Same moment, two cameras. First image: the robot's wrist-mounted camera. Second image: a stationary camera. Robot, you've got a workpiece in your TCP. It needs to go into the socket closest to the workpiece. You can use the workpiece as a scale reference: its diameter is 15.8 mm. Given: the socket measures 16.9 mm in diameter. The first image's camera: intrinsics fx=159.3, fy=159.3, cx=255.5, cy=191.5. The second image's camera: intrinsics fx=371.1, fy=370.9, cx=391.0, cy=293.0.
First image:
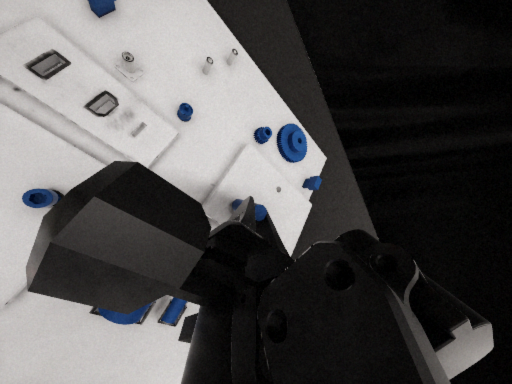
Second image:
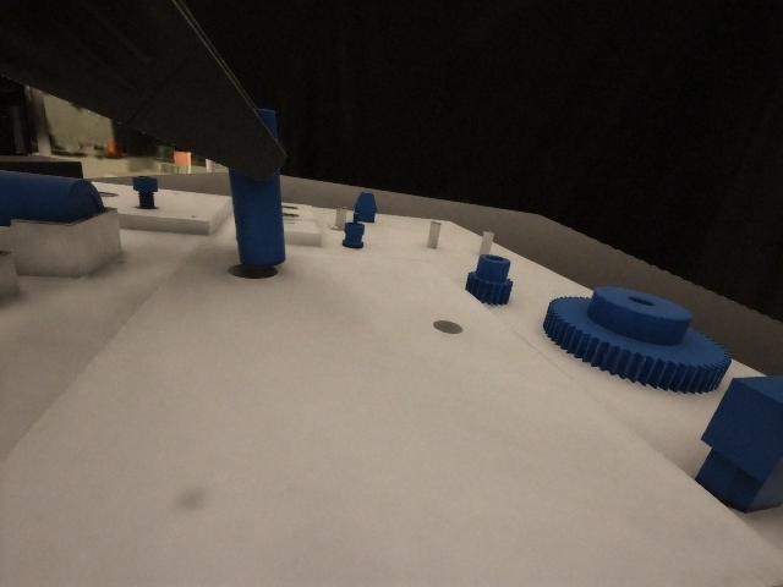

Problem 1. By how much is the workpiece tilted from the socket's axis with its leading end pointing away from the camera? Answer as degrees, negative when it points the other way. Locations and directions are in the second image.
1
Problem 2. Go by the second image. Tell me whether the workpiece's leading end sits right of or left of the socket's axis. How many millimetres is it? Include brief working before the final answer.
Leading end at (263, 260), socket at (253, 270)
Gap along the axis ≈ 3.7 mm
Pushed straight in, it lands at (263, 270)
Its miss has a component of 9.9 px right
Scale that way ≈ 2.93 px/mm
Offset = 9.9 / 2.93 = 3.4 mm
Answer: Right, 3.4 mm
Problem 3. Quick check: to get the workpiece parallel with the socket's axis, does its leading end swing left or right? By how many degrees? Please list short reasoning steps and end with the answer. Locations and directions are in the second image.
Leading end at (263, 260)
20 mm back along its center line: (257, 204)
If it were straight, that would be at (264, 205)
The difference has a component of 6.8 px left
At about 3.11 px/mm, that's 6.8 / 3.11 = 2.2 mm
Its rear end leans asin(2.2 / 20) = 6° that way, so its leading end points right
Answer: Left, 6°
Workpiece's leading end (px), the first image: (237, 205)
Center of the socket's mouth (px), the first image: (235, 207)
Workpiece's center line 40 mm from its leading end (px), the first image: (254, 211)
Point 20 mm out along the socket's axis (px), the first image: (243, 208)
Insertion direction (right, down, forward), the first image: [-0.54, 0.03, 0.84]
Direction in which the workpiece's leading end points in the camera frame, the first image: [-0.51, -0.07, 0.86]
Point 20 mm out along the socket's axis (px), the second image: (253, 215)
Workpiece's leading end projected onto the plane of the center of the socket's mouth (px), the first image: (236, 205)
